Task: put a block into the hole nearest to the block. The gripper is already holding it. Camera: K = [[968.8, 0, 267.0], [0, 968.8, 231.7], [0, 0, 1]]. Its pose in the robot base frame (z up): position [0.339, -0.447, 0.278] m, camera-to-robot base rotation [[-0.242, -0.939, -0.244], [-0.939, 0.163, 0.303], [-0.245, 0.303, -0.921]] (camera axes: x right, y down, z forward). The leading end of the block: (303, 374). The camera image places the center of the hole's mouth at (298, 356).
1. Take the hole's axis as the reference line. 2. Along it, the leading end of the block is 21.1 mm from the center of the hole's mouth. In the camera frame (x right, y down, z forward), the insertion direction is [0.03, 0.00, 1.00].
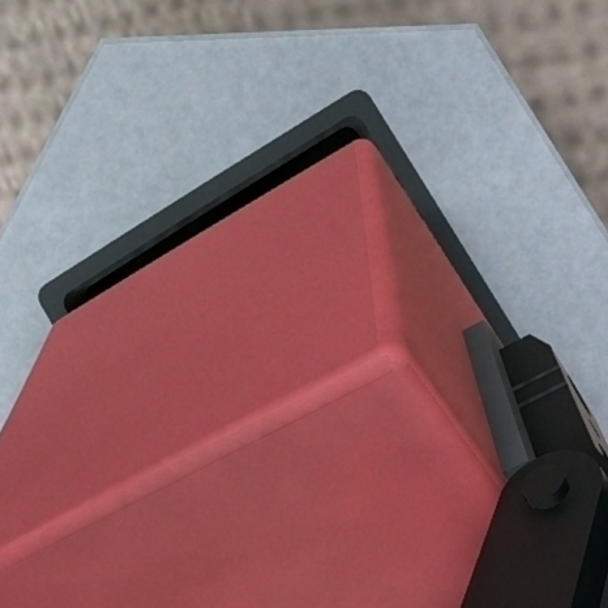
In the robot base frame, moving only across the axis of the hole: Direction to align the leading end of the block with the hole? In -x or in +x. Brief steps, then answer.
Move right ≈ -0.8 mm, along [-0.23, -0.95, -0.22]
Move down in the image ≈ -0.6 mm, along [-0.94, 0.16, 0.30]
x: -0.8 × -0.23 + -0.6 × -0.94 = 0.7 mm
Final answer: +x
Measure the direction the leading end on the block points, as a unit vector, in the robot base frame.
[0.15, 0.17, -0.97]
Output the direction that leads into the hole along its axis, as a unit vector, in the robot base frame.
[-0.25, 0.27, -0.93]
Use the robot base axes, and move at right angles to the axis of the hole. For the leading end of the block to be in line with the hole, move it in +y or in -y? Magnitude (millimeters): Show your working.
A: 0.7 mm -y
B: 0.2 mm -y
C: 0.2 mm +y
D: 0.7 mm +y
Move right ≈ -0.8 mm, along [-0.23, -0.95, -0.22]
Move down in the image ≈ -0.6 mm, along [-0.94, 0.16, 0.30]
y: -0.8 × -0.95 + -0.6 × 0.16 = 0.7 mm
Final answer: D
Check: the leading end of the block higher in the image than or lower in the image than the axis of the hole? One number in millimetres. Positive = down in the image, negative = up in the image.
+0.6
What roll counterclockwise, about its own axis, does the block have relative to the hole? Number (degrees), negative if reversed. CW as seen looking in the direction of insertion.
+1
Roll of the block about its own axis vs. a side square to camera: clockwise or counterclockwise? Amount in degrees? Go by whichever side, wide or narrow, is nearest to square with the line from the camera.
33° counterclockwise
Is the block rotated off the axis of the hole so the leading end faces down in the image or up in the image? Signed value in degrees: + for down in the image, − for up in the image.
-24
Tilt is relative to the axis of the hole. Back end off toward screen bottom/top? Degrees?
Toward screen bottom, 24°
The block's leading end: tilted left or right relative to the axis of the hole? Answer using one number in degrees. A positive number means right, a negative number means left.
+1
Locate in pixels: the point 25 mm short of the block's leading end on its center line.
(302, 454)
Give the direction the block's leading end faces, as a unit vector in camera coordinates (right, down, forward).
[0.04, -0.41, 0.91]
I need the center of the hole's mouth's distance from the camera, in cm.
20.9 cm
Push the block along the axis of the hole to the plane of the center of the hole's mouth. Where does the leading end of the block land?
(302, 359)
